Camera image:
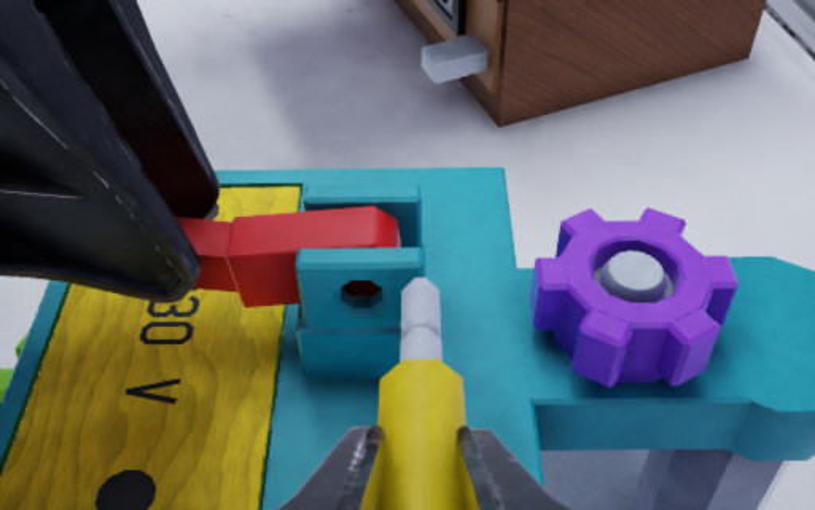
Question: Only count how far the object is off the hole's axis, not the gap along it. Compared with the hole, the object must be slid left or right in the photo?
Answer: Left
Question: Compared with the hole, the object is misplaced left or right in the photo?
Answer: Right
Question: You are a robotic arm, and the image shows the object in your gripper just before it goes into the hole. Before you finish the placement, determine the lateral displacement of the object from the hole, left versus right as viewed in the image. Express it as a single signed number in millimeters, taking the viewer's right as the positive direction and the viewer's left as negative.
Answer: +13.0 mm
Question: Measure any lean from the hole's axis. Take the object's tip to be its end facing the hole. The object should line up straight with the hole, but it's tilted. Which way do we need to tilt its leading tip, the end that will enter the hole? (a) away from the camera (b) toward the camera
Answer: b
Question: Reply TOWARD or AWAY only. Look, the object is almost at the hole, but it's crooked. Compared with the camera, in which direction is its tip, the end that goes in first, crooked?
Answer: AWAY
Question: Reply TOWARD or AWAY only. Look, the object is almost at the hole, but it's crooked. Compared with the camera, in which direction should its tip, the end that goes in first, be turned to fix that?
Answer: TOWARD
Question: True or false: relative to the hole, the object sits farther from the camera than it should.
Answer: False
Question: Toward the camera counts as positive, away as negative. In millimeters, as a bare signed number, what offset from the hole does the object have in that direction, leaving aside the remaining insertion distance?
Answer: 8.7
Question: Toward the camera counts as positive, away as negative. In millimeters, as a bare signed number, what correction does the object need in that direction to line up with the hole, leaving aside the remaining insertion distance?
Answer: -8.7
